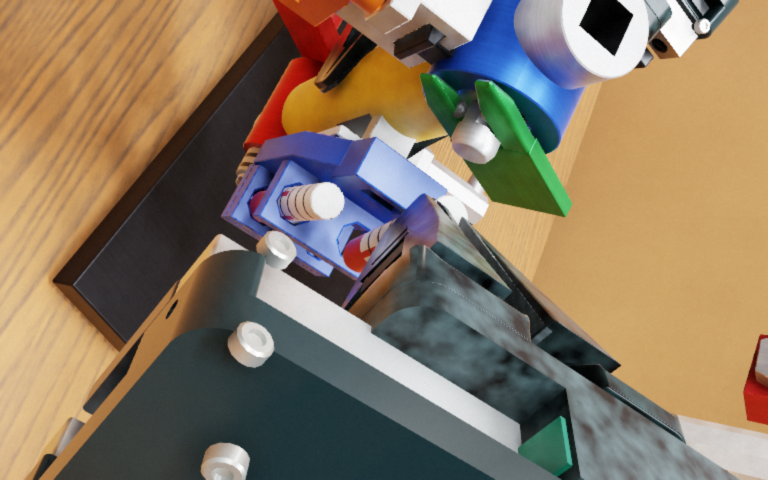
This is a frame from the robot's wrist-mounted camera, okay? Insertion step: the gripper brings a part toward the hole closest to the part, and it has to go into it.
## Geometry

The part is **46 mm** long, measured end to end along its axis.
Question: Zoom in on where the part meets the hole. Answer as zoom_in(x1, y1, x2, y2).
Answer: zoom_in(270, 190, 400, 320)
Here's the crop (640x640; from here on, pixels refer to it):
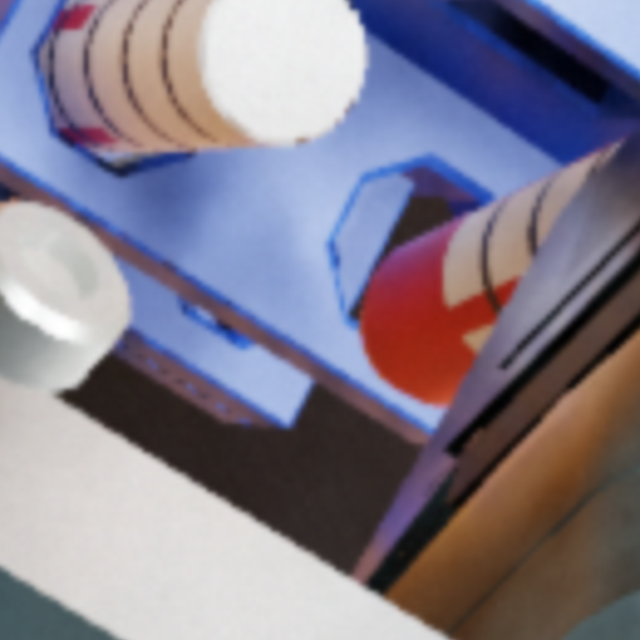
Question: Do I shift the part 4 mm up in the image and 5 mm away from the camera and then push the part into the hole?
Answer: No. Tilt the part's back end 13° down in the image, pivoting on its leading end. Then make that move, and push it straight in.
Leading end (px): (415, 334)
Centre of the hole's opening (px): (418, 257)
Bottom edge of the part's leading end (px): (421, 407)
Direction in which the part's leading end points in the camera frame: [-0.48, 0.22, 0.85]
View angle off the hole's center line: 27°
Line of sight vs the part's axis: 29°
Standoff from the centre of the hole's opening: 9 mm
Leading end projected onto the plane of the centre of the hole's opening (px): (339, 331)
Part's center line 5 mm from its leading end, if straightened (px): (459, 336)
